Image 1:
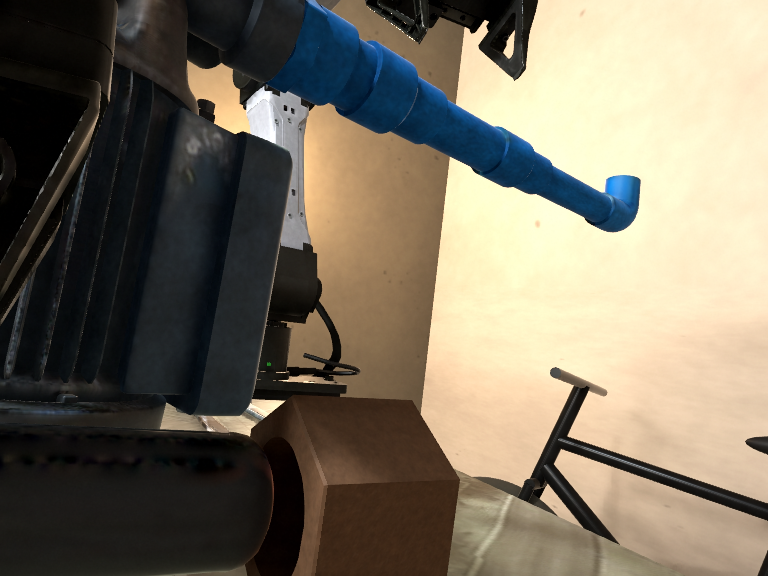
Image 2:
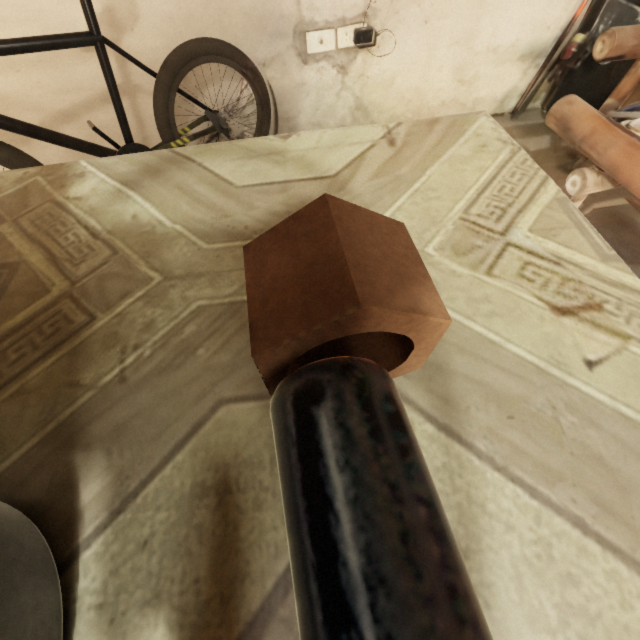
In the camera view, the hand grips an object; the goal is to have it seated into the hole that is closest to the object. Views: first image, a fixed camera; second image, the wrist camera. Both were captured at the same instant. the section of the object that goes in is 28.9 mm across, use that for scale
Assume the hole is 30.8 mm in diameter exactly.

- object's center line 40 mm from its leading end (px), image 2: (378,594)
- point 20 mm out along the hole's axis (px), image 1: (179,515)
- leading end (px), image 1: (257,498)
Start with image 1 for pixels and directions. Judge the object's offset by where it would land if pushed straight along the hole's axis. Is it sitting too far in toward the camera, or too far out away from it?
Too far out away from it
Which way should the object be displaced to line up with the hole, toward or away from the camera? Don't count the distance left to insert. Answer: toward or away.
toward
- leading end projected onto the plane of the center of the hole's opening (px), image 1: (264,498)
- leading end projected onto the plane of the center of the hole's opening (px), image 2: (325,368)
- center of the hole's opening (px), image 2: (351,364)
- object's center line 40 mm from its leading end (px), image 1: (56,502)
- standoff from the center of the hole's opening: 1.6 mm
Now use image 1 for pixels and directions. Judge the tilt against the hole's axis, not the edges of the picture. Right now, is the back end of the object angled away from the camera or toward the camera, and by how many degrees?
Toward the camera, 2 degrees
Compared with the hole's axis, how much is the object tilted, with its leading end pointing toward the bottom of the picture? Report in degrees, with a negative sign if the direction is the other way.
+2
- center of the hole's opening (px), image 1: (274,509)
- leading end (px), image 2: (326,375)
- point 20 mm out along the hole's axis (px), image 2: (374,451)
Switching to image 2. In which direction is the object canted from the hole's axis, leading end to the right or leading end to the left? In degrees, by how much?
left, 1°
